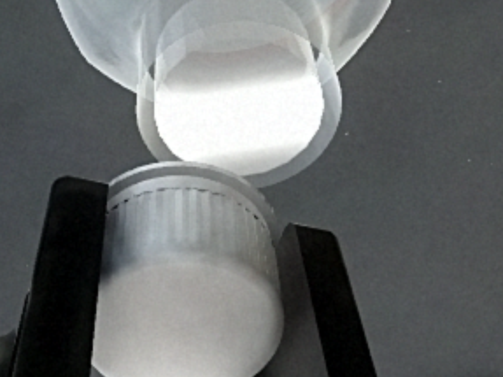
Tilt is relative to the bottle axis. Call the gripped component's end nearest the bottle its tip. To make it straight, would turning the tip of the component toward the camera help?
Yes

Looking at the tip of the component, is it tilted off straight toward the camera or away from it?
Away

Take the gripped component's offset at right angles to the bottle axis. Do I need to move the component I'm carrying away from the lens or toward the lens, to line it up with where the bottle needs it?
I need to move it toward the lens.

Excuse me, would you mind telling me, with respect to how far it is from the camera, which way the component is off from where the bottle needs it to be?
Too far from the camera

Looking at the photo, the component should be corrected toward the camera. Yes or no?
Yes

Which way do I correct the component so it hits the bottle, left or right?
right

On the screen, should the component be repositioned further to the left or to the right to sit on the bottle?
It should be repositioned further to the right.

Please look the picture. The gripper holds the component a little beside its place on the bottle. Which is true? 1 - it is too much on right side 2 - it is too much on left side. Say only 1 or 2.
2
